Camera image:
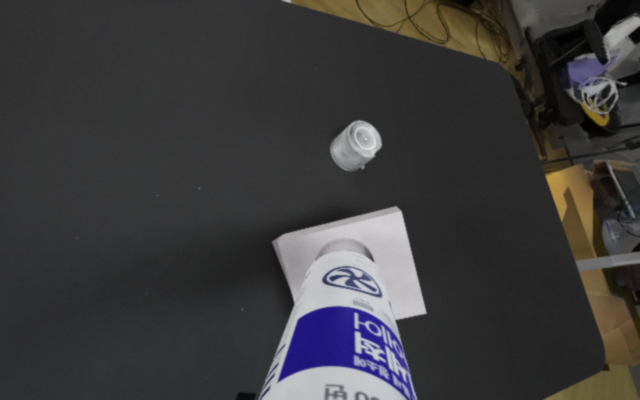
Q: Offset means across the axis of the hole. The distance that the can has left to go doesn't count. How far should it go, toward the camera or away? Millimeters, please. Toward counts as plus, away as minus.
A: -14.2 mm
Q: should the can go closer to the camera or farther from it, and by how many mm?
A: farther from the camera, 14.2 mm
